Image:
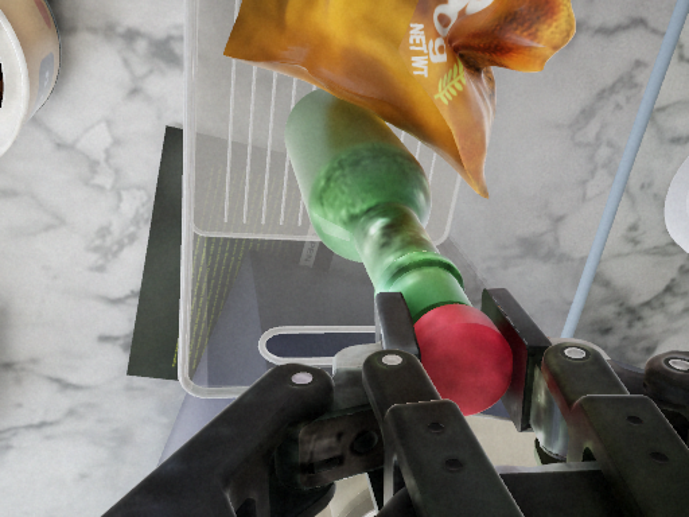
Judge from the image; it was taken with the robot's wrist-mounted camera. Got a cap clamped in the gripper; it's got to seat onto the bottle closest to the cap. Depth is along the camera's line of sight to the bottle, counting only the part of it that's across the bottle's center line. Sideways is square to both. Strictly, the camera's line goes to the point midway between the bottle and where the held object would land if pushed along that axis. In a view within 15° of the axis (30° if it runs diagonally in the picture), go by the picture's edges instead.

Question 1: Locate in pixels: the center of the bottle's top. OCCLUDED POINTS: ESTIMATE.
(442,335)
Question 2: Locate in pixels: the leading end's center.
(451,348)
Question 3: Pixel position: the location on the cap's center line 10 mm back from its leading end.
(461,365)
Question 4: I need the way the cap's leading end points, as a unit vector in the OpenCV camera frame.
[-0.07, -0.28, 0.96]
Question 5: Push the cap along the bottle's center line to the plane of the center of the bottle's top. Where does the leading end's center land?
(443,334)
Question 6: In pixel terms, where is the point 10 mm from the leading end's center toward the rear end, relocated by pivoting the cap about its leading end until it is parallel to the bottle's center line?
(465,373)
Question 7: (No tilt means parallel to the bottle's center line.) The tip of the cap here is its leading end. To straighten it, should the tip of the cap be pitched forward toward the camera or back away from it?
The tip should be pitched forward toward the camera.
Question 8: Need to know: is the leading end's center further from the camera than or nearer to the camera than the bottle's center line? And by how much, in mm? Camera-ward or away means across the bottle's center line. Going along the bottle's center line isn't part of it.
Nearer, 0.1 mm
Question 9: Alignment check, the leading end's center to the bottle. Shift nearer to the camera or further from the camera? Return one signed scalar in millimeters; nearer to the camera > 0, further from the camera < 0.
-0.1
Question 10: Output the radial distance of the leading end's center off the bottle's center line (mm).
0.5 mm
